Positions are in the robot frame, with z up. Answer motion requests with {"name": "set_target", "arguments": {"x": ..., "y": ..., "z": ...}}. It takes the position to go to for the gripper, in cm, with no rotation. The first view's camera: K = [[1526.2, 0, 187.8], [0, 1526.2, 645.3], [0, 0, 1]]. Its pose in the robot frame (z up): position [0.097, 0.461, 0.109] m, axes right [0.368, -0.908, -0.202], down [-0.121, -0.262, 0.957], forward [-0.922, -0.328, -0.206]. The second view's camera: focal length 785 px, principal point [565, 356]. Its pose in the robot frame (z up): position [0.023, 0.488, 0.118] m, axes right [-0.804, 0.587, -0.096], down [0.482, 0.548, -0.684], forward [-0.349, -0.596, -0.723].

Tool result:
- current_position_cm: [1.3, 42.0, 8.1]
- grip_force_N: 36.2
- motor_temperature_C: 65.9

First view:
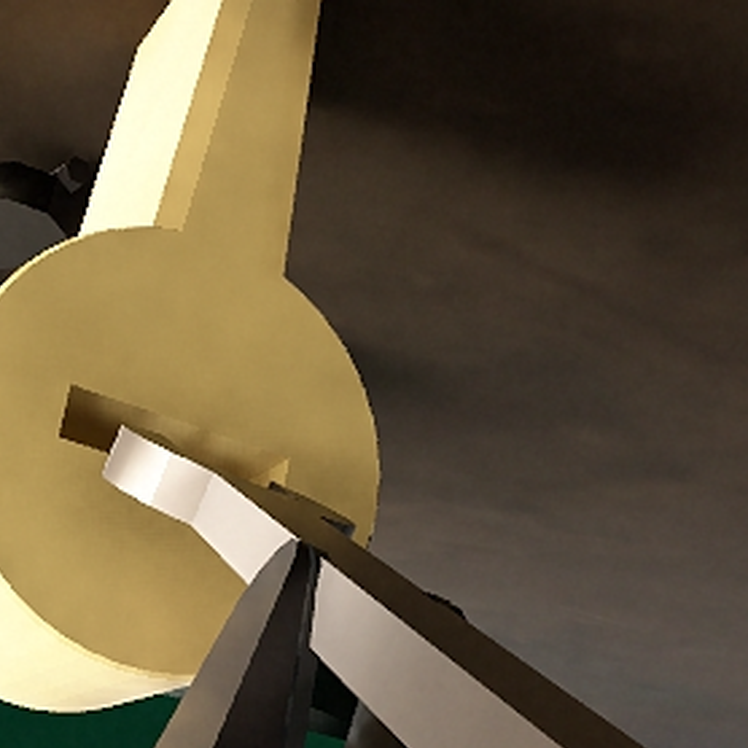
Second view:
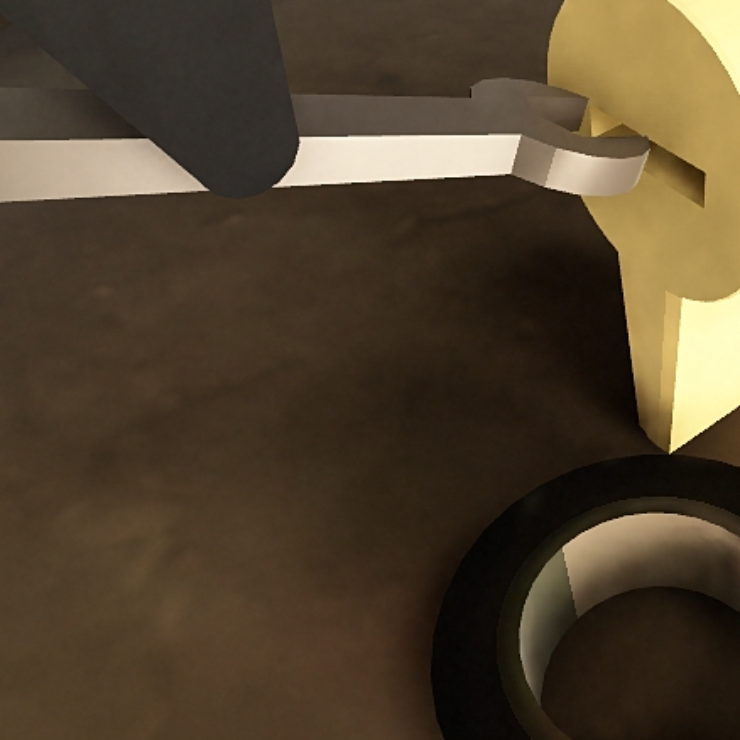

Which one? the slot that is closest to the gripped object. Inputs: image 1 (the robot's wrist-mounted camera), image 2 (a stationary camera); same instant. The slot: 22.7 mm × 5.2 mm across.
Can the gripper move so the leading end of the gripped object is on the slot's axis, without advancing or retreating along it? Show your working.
Now at [1.3, 42.0, 8.1]
Move by [0.0, 0.3, -0.3]
x: 1.3 + 0.0 = 1.3
y: 42.0 + 0.3 = 42.3
z: 8.1 - 0.3 = 7.8
Final answer: {"name": "set_target", "arguments": {"x": 1.3, "y": 42.3, "z": 7.8}}

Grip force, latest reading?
36.2 N

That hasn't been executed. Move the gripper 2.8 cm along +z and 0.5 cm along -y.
{"name": "set_target", "arguments": {"x": 1.3, "y": 41.5, "z": 10.9}}
